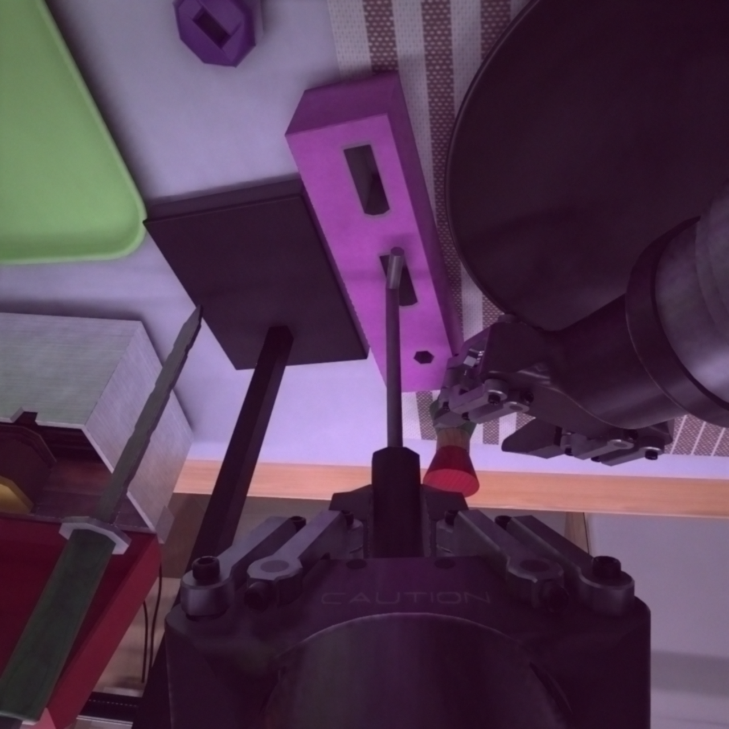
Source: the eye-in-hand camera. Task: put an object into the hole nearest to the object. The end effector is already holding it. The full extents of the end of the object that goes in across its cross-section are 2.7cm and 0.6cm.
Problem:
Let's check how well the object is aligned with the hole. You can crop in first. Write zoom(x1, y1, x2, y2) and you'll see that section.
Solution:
zoom(210, 200, 530, 520)
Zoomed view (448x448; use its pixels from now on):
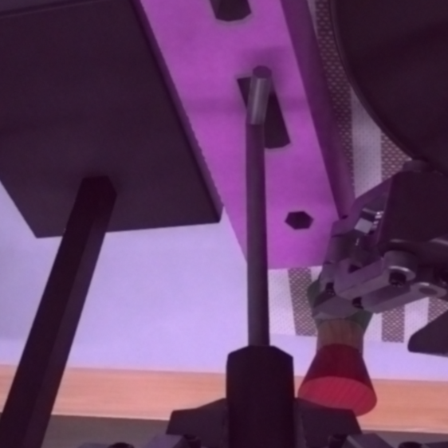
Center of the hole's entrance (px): [264, 113]
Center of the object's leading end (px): [257, 95]
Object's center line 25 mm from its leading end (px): [258, 153]
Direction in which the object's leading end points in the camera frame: [0.01, -0.82, 0.57]
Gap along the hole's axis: 6 mm
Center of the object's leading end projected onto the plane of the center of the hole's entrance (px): [259, 83]
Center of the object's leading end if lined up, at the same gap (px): [263, 125]
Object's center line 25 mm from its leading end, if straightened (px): [248, 147]

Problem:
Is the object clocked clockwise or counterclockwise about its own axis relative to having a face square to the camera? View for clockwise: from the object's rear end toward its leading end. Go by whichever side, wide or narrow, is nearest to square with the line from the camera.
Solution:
Clockwise

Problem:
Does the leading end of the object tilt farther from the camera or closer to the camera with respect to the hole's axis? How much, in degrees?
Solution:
5.6 degrees closer

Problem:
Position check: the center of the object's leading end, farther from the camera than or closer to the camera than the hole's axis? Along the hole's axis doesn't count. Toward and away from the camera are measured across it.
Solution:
Closer

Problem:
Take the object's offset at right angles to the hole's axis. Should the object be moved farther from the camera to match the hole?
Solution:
Yes

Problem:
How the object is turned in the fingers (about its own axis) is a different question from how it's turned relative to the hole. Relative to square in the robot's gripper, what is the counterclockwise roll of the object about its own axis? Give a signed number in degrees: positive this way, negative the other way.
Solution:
-5.9

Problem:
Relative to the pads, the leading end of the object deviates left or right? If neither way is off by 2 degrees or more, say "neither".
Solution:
neither

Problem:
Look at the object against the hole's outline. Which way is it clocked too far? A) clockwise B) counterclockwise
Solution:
A

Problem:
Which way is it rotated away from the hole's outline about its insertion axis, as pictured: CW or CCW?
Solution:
CW

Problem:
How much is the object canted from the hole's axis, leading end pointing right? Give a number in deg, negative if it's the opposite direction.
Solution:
-8.0
